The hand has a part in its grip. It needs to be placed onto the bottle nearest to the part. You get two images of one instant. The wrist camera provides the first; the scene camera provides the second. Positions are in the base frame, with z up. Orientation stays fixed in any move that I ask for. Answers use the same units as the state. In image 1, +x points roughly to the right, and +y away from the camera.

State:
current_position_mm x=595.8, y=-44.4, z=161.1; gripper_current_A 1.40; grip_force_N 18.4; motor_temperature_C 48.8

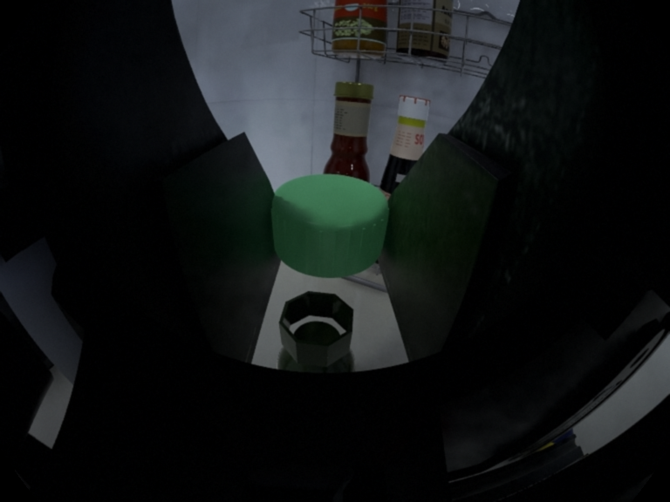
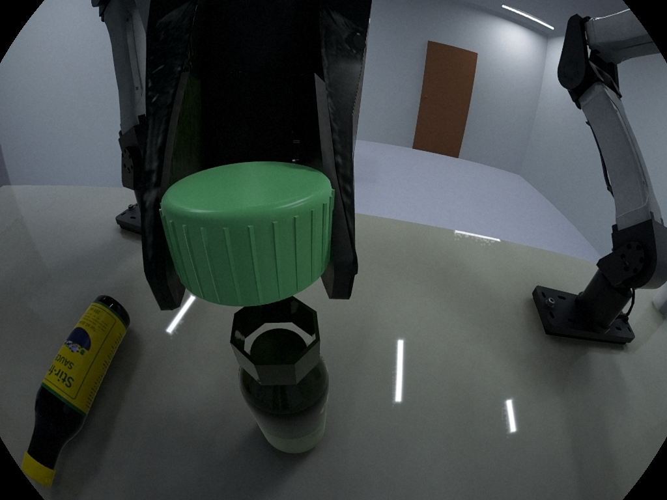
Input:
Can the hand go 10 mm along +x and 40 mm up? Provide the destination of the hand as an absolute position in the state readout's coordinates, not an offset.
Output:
x=605.8, y=-44.4, z=201.1

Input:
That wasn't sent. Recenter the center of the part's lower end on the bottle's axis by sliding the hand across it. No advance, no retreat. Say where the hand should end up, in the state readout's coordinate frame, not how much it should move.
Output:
x=593.4, y=-48.2, z=161.1
